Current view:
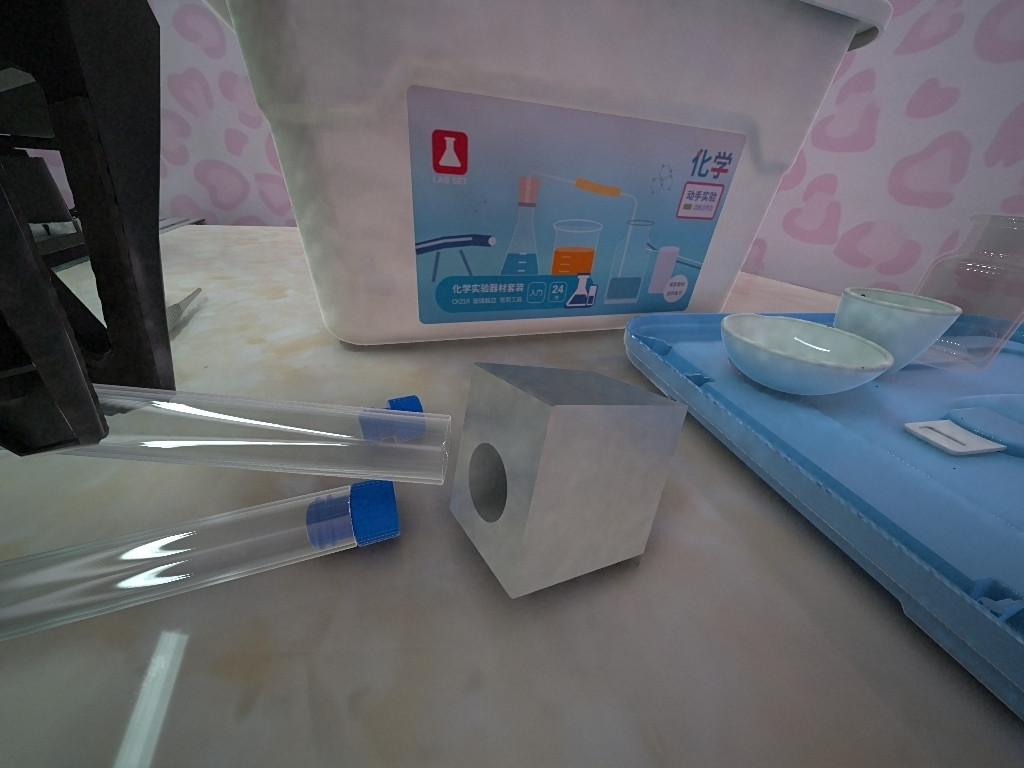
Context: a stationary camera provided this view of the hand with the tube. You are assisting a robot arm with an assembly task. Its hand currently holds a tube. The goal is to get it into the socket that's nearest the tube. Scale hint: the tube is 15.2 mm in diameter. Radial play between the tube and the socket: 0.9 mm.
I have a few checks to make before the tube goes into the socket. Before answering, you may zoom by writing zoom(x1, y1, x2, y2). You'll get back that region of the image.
zoom(170, 170, 680, 680)
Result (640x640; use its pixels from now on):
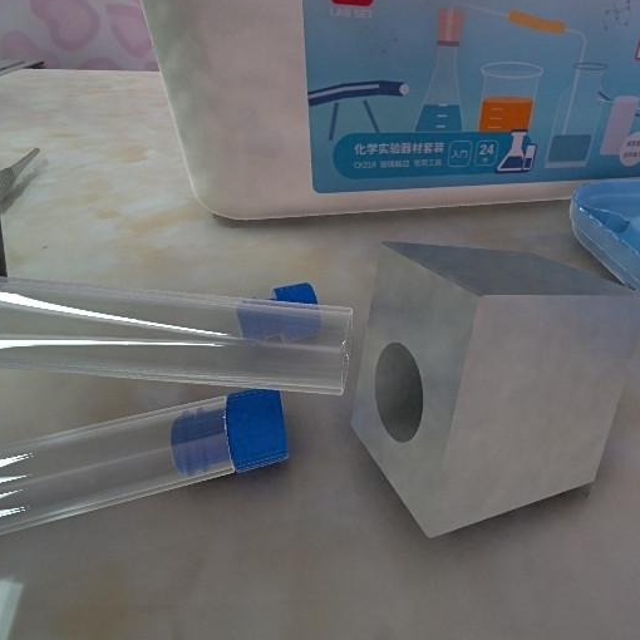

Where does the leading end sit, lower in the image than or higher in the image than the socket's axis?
higher

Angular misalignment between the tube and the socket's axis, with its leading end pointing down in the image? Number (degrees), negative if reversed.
10

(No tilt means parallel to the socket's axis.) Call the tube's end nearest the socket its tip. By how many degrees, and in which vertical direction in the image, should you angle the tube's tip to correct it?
10° up

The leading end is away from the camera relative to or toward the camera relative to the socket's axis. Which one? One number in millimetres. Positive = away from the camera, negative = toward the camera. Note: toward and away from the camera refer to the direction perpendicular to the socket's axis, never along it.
4.4

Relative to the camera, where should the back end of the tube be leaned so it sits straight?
Toward the camera

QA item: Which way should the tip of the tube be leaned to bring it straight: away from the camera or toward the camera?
The tip should be leaned 27° away from the camera.

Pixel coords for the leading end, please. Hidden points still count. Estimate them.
(347, 350)

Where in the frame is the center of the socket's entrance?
(396, 391)

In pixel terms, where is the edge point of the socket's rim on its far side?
(374, 391)

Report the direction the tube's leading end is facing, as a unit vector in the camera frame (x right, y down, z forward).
[0.99, 0.10, 0.09]

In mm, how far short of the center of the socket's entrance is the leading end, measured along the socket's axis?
6.9 mm

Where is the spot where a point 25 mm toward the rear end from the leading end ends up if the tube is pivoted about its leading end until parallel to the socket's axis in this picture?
(188, 361)

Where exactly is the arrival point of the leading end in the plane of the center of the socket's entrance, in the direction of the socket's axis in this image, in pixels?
(381, 348)
